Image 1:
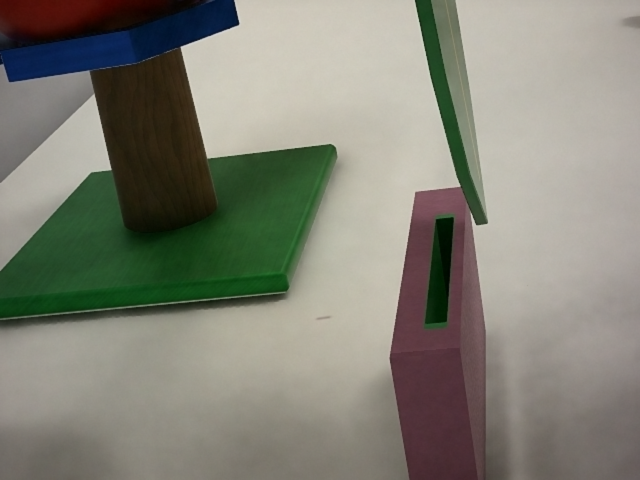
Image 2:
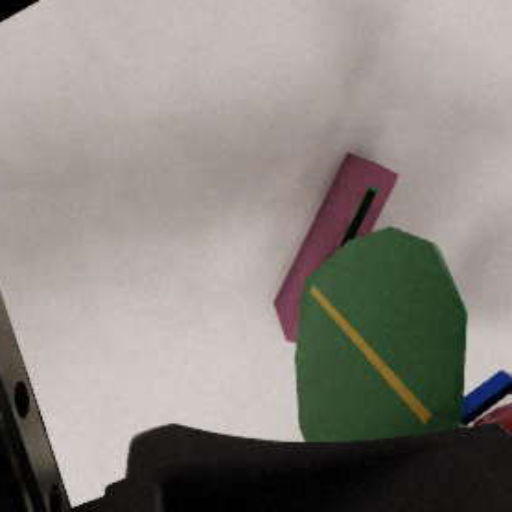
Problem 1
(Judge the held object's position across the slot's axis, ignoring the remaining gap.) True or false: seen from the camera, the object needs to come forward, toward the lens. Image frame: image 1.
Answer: True

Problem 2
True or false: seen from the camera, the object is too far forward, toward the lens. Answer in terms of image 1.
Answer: False

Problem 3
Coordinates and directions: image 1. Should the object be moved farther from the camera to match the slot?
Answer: No

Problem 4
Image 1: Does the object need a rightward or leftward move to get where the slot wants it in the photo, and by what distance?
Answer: Leftward, 11 mm

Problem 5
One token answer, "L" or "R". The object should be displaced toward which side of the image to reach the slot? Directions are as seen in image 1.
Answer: L

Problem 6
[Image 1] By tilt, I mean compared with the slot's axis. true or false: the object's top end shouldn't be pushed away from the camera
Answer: false

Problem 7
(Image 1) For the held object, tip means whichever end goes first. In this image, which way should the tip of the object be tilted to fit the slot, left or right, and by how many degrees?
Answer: Left, 4 degrees

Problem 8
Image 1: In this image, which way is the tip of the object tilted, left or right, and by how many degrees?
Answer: Right, 4 degrees
